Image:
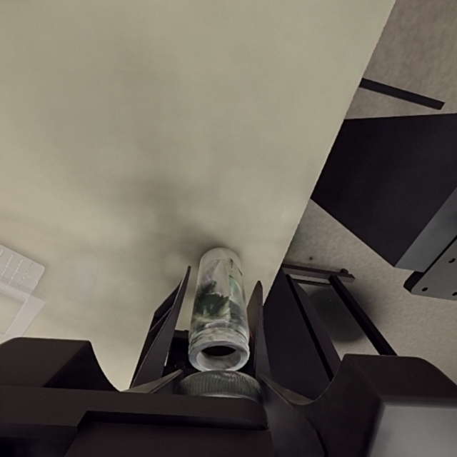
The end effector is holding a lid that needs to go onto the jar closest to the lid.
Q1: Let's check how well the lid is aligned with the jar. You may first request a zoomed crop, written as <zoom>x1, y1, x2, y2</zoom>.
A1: <zoom>150, 320, 280, 450</zoom>
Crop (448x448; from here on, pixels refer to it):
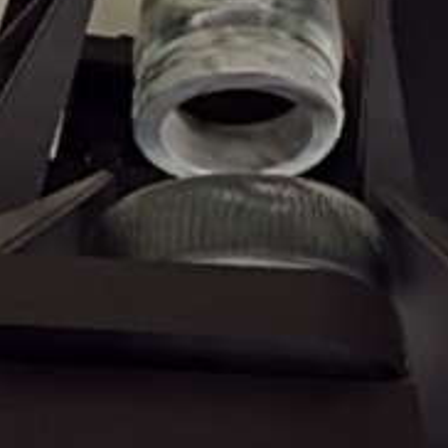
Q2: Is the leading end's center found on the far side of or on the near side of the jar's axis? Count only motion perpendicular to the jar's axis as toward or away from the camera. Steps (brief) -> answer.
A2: Leading end at [237, 245], jar at [237, 133]
Gap along the axis ≈ 23.2 mm
Pushed straight on, it lands at [239, 109]
Its miss has a component of 24.0 px to the near side
Scale that way ≈ 2.66 px/mm
Offset = 24.0 / 2.66 = 9.0 mm
Final answer: Near side
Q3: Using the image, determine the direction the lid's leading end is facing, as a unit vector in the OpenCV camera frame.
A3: [-0.02, -0.49, 0.87]
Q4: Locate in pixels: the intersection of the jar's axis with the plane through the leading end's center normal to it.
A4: [235, 268]
